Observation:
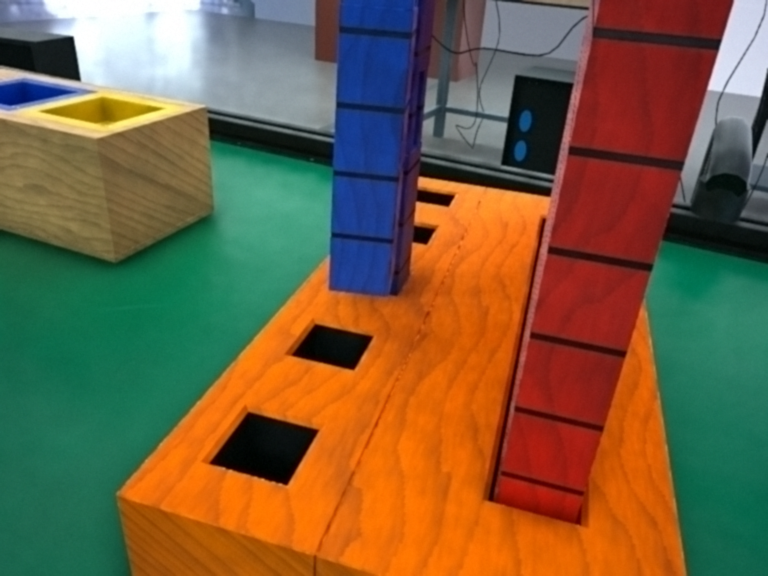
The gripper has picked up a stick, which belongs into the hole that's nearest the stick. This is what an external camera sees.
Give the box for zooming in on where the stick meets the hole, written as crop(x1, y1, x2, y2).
crop(100, 20, 550, 470)
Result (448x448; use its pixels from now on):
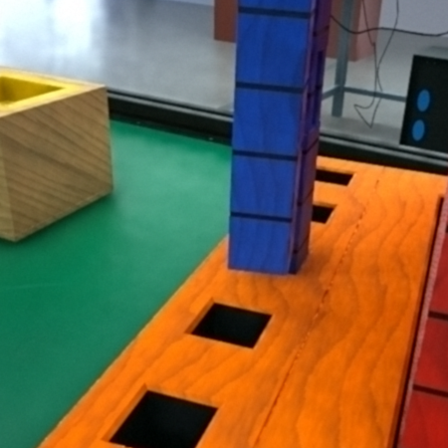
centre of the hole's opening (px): (232, 321)
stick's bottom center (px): (261, 260)
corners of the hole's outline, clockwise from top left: (213, 297), (275, 310), (254, 347), (186, 332)
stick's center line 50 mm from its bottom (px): (275, 41)
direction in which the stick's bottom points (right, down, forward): [-0.08, 0.89, 0.45]
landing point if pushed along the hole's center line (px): (258, 303)
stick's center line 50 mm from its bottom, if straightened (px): (272, 42)
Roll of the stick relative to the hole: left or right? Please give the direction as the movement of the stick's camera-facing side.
right
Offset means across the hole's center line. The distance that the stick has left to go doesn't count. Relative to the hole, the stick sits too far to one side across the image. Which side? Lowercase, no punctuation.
right
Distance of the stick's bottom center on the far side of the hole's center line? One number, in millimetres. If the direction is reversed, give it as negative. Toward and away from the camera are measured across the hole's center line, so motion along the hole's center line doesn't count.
+8.2
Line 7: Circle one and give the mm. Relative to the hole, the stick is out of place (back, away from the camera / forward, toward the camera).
Back, away from the camera, 8.2 mm
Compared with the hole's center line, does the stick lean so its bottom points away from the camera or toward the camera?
toward
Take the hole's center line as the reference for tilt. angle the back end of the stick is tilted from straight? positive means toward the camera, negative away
-1.8°
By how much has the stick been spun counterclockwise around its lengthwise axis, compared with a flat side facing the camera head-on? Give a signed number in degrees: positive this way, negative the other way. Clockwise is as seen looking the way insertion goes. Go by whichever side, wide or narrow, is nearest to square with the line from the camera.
-6.0
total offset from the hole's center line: 10.2 mm
